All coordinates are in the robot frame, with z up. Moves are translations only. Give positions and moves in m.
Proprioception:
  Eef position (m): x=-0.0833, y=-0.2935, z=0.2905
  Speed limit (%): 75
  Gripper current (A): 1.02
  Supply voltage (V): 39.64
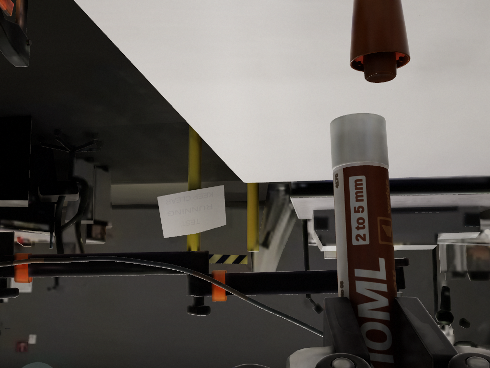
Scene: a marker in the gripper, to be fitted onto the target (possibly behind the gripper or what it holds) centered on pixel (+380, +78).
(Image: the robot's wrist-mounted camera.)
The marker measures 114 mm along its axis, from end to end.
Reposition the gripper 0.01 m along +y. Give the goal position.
x=-0.0833, y=-0.2835, z=0.2905
